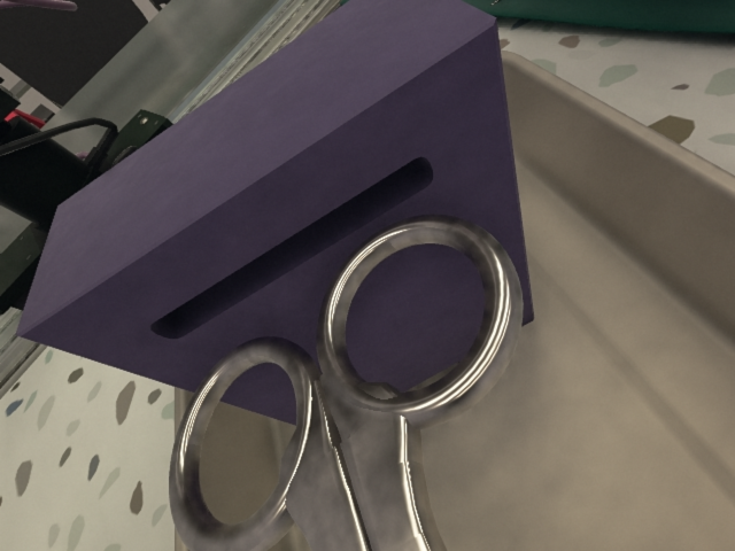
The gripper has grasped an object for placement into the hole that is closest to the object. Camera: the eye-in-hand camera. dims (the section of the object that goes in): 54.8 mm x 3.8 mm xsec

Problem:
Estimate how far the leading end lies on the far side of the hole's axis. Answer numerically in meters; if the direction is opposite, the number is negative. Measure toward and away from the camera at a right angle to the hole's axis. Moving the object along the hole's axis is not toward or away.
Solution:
-0.0002
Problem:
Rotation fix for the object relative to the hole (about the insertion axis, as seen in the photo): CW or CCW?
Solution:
CW
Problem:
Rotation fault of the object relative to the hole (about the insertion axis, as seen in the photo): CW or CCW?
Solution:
CCW
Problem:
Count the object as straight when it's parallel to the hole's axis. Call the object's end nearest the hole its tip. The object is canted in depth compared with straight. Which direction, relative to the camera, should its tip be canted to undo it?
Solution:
Toward the camera
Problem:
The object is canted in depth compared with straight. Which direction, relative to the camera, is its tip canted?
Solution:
Away from the camera
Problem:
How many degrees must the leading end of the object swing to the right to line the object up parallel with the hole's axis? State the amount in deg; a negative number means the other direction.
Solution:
2
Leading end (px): (298, 301)
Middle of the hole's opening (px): (288, 255)
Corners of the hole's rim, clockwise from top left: (144, 328), (425, 151), (436, 180), (174, 341)
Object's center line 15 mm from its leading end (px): (323, 377)
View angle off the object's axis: 44°
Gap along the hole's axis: 0.0106 m
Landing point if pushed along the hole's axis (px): (285, 255)
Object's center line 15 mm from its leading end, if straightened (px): (322, 386)
